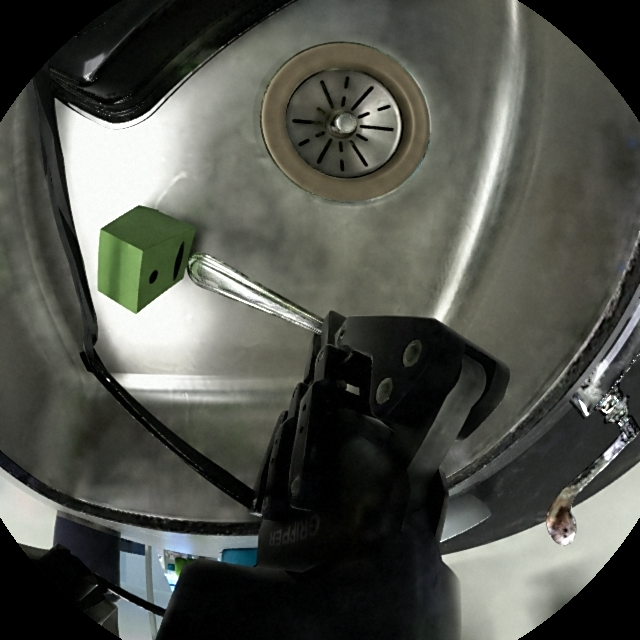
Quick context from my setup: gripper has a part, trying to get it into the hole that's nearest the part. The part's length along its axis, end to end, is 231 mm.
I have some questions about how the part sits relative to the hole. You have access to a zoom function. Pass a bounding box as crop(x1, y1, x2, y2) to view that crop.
crop(150, 200, 290, 340)
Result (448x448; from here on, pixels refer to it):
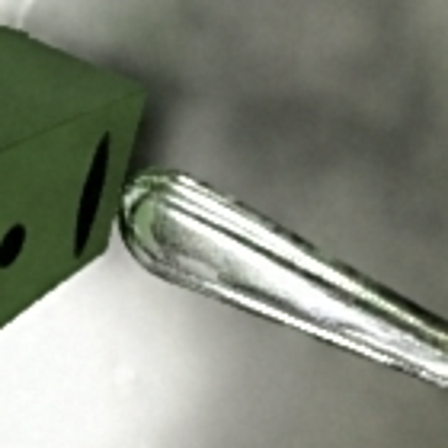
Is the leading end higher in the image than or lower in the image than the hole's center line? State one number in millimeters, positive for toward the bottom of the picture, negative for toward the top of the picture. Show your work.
Leading end at (120, 199), hole at (91, 197)
Gap along the axis ≈ 6.0 mm
Pushed straight in, it lands at (95, 187)
Its miss has a component of 10.4 px toward the top of the picture
Scale that way ≈ 5.29 px/mm
Offset = 10.4 / 5.29 = 2.0 mm
=> -2.0
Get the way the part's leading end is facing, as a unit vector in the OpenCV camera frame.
[-0.89, -0.43, -0.15]
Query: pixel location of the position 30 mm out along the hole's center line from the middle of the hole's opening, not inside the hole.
(221, 261)
